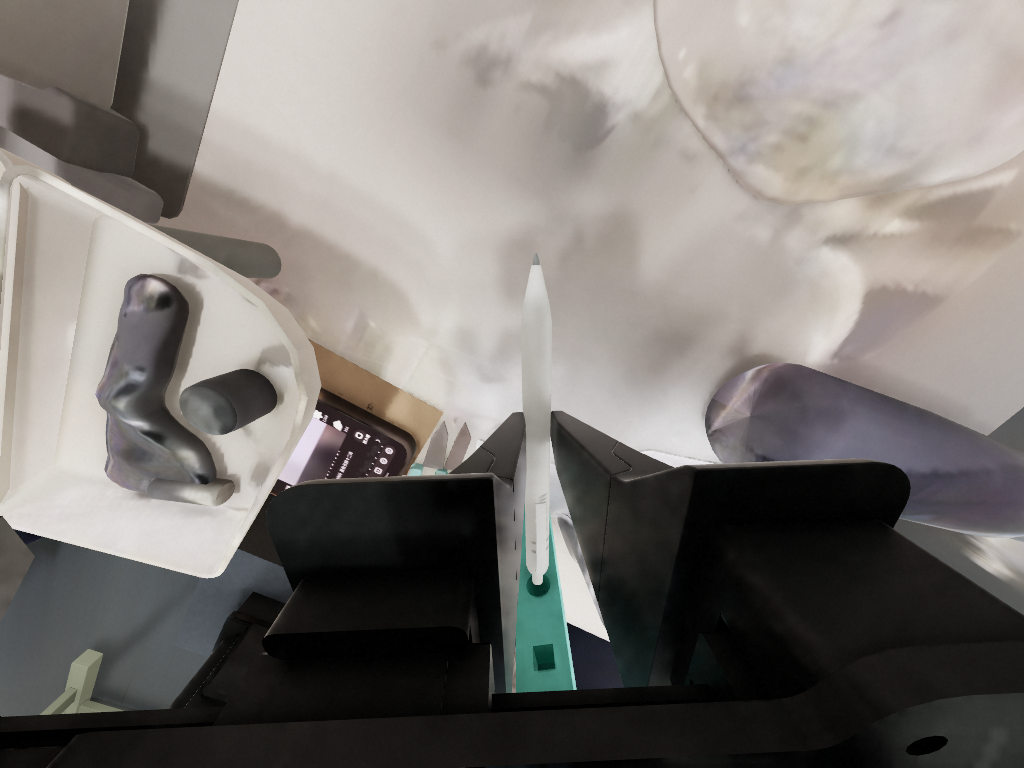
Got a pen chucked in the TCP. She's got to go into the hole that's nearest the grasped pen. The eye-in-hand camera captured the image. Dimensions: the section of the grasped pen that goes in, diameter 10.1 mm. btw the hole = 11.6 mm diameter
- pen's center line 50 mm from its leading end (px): [536, 493]
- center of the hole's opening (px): [538, 584]
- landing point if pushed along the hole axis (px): [539, 588]
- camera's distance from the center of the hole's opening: 17.3 cm
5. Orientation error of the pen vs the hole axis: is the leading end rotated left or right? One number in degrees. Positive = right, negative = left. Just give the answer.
-10
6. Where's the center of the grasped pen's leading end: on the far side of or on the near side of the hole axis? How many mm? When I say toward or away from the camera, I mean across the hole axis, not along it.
near side, 1.9 mm
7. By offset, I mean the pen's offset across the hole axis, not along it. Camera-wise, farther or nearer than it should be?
Nearer
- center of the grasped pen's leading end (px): [537, 581]
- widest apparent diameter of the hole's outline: 25 px
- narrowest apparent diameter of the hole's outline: 23 px
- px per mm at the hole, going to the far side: 2.0
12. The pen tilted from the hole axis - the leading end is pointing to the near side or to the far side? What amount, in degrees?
far side, 3°
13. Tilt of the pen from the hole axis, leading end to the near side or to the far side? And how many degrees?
far side, 3°
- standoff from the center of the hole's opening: 4.7 mm
